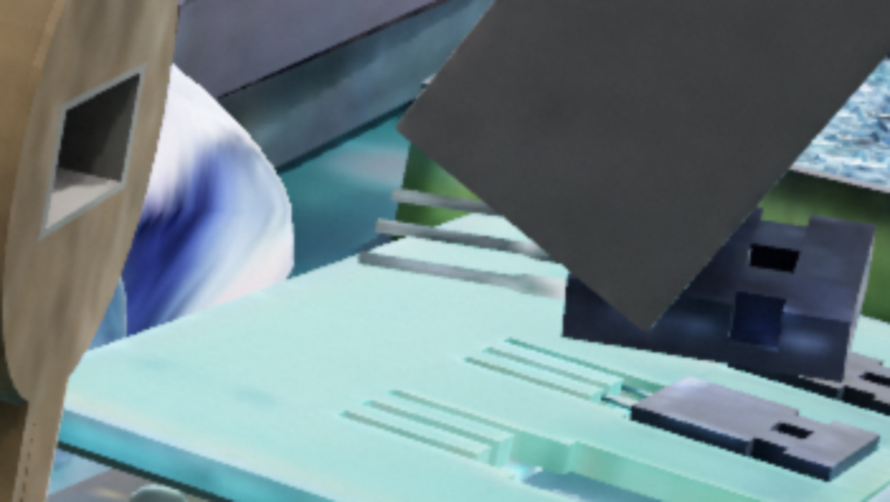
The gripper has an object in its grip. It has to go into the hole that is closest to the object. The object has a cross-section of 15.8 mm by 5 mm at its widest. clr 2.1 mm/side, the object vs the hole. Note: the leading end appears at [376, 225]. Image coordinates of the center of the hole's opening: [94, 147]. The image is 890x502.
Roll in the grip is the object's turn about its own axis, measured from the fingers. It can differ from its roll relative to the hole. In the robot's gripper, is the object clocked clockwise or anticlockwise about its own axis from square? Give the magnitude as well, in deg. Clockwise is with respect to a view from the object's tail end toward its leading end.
anticlockwise, 13 degrees

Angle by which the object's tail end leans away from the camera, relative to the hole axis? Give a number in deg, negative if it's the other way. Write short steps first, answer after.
If it were straight, the object would be seen about 80° from end-on
It's seen about 80° from end-on
Its tail end leans 80 - 80 = 0°
=> 0

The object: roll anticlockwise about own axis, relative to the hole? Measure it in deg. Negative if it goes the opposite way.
16

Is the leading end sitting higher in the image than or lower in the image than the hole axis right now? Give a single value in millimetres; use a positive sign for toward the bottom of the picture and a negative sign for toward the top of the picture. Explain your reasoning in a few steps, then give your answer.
Leading end at [376, 225], hole at [94, 147]
Gap along the axis ≈ 22.8 mm
Pushed straight in, it lands at [92, 157]
Its miss has a component of 10.4 px toward the bottom of the picture
Scale that way ≈ 13.0 px/mm
Offset = 10.4 / 13.0 = 0.8 mm
=> 0.8

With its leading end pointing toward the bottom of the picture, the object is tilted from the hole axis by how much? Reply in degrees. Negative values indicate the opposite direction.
4

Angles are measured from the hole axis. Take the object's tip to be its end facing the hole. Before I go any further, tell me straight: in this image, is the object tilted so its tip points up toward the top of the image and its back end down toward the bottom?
No
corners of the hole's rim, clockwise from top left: [66, 110], [140, 71], [121, 182], [46, 228]
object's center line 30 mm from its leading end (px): [771, 287]
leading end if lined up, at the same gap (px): [379, 215]
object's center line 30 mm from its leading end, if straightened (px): [765, 317]
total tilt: 4 degrees
